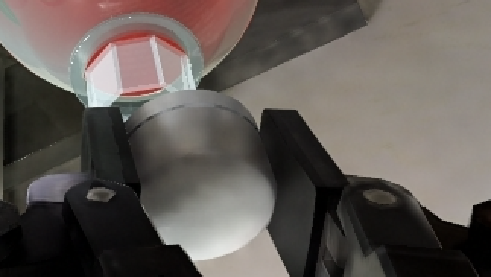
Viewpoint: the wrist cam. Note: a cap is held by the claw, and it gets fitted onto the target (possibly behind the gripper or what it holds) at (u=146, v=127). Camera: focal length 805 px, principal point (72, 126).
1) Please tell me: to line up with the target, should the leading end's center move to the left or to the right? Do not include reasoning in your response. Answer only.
Left
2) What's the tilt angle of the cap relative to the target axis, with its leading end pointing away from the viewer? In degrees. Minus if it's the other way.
4
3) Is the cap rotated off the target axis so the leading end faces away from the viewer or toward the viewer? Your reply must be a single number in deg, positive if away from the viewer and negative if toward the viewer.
4
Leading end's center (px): (186, 146)
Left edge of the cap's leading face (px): (115, 160)
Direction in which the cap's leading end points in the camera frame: [-0.04, -0.62, 0.78]
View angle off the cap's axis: 41°
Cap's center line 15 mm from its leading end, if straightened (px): (197, 197)
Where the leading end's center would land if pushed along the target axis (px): (181, 125)
